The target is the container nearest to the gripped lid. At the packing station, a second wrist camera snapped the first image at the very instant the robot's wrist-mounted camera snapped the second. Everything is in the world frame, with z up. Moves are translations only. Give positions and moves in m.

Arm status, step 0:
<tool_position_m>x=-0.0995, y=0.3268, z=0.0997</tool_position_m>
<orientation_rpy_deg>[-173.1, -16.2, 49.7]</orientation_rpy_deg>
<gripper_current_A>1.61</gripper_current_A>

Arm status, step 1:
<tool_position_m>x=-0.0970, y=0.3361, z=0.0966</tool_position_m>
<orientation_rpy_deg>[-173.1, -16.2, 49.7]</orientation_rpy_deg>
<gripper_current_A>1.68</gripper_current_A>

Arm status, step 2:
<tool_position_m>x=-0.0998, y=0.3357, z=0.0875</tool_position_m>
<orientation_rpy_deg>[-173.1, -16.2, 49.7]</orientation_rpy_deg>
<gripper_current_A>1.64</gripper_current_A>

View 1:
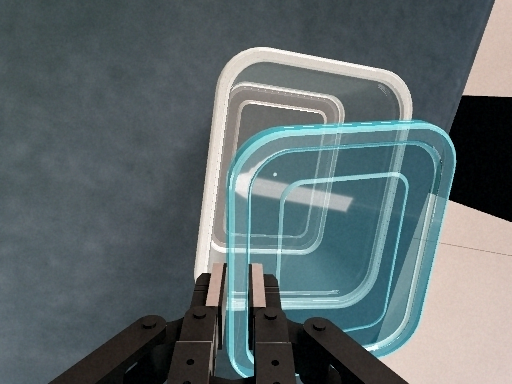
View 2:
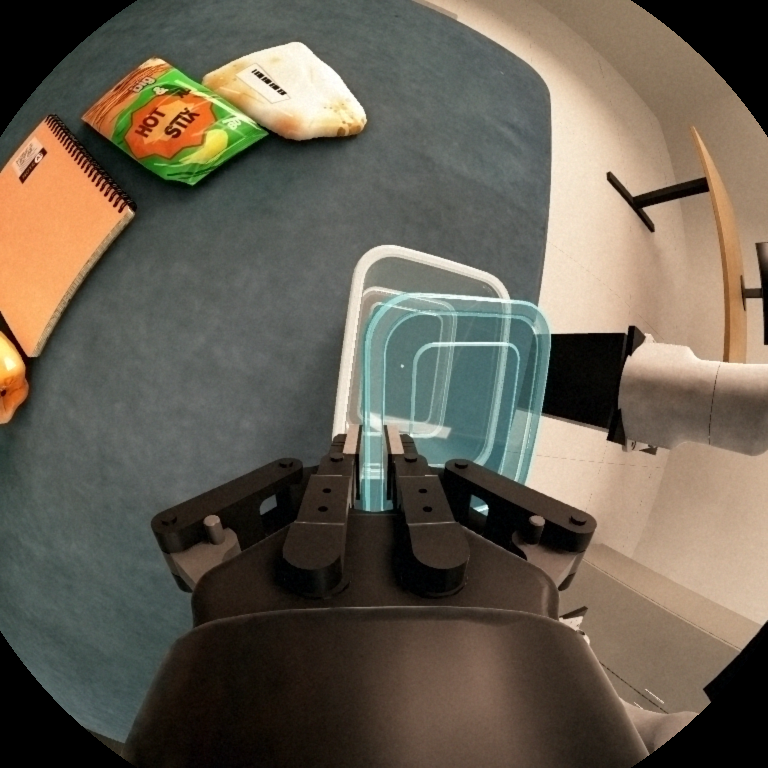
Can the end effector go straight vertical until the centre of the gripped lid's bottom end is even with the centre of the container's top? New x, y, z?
x=-0.0998, y=0.3357, z=0.0669
